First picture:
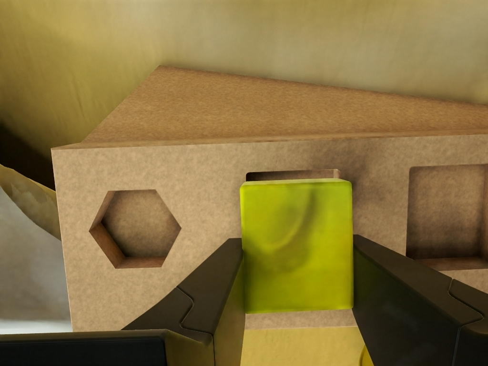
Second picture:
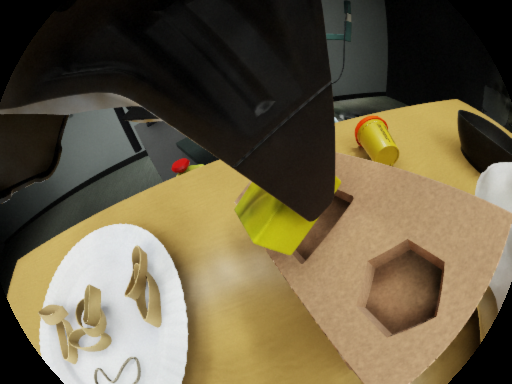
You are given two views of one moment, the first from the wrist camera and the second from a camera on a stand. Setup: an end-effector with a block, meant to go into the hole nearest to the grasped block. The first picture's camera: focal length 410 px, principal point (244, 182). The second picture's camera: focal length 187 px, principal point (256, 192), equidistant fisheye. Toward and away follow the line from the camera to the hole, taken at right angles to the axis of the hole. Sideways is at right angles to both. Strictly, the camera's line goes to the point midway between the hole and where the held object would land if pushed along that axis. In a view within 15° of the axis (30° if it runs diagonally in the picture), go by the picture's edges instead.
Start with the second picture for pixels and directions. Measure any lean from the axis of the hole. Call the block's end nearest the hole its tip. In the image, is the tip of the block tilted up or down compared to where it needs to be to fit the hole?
up
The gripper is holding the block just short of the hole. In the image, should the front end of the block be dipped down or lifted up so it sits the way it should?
down
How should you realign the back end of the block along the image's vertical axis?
Tilt it up
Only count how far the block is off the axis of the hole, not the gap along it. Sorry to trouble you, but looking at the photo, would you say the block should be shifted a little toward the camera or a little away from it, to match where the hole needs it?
away
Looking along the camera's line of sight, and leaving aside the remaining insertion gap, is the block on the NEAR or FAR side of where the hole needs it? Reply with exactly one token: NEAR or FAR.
NEAR
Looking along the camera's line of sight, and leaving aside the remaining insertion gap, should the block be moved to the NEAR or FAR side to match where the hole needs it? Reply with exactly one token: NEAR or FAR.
FAR
